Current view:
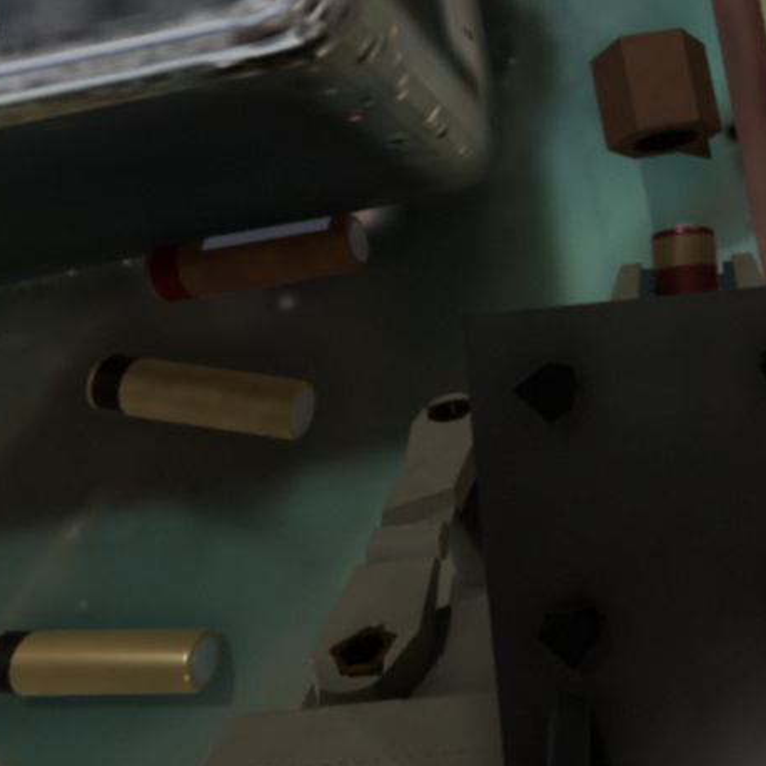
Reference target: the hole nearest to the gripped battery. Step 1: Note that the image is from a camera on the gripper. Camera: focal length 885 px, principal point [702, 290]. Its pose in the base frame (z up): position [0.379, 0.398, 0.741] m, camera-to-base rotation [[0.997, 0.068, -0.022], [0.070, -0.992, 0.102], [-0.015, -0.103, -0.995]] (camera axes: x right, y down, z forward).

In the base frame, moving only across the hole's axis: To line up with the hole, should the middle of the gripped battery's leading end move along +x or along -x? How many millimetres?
0.1 mm +x

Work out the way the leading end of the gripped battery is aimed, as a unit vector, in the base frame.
[-0.16, 0.99, 0.01]

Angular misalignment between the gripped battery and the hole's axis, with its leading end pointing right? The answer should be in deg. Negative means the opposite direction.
6

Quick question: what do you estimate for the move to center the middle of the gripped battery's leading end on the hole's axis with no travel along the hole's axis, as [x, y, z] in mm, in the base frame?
[0.1, 0.0, -3.2]

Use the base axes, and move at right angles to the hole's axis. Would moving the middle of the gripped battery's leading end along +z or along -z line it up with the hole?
-z

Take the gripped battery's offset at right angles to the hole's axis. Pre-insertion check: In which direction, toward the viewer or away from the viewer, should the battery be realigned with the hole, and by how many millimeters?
Away from the viewer, 3.2 mm

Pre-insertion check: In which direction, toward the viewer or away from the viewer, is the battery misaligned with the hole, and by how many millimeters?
Toward the viewer, 3.2 mm

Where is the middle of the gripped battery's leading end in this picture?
[681, 225]

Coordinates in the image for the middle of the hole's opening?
[665, 141]

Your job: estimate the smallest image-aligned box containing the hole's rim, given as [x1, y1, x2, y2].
[632, 129, 697, 151]

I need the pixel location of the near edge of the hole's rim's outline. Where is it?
[663, 131]

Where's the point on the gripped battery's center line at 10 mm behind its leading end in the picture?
[685, 270]

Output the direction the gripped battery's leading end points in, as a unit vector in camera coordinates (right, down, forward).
[-0.09, -0.99, 0.09]

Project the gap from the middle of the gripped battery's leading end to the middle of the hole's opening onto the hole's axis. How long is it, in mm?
20.0 mm

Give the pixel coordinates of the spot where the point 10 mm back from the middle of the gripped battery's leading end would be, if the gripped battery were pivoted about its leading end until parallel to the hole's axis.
[690, 270]

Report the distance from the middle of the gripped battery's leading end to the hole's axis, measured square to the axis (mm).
3.2
